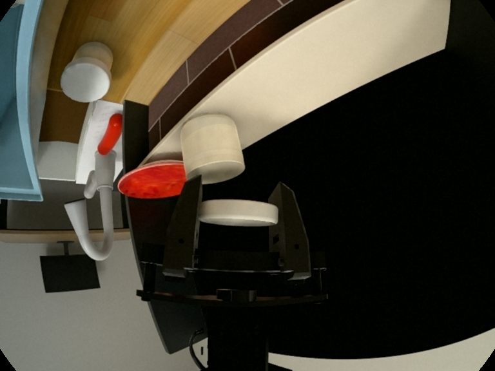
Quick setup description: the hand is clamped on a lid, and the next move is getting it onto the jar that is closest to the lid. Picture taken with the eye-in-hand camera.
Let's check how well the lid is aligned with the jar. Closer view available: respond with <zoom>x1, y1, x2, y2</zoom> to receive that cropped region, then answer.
<zoom>130, 110, 300, 280</zoom>
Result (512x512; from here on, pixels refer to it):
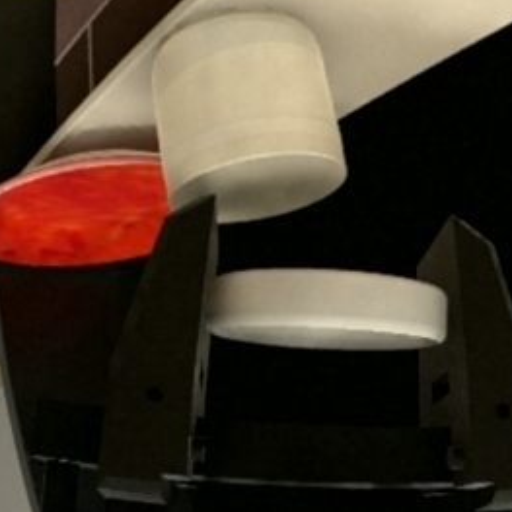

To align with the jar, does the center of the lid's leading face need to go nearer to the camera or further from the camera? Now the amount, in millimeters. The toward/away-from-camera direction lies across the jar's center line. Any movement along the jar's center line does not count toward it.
11.2 mm further

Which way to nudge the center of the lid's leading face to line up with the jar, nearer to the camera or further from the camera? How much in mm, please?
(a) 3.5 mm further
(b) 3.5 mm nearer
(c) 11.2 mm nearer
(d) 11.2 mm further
d

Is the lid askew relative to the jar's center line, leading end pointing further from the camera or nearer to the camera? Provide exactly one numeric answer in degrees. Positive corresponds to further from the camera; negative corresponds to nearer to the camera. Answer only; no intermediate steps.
0

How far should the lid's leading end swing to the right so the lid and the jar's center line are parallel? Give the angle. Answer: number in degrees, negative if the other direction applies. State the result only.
-15

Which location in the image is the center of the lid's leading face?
(326, 293)

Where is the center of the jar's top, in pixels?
(258, 192)

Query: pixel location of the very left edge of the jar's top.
(170, 210)

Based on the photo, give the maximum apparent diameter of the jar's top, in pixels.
180

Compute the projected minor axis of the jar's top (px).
60

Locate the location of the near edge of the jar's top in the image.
(248, 158)

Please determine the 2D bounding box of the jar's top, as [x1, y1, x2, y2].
[170, 154, 347, 223]

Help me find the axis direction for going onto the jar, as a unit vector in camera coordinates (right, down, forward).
[-0.22, -0.94, 0.25]

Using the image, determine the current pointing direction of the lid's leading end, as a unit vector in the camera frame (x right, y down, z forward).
[0.04, -0.96, 0.27]

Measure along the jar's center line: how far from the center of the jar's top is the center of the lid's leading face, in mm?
26.4 mm

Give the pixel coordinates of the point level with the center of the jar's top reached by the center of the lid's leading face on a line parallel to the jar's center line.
(298, 165)

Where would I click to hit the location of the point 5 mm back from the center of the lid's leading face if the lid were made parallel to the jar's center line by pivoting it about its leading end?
(332, 319)
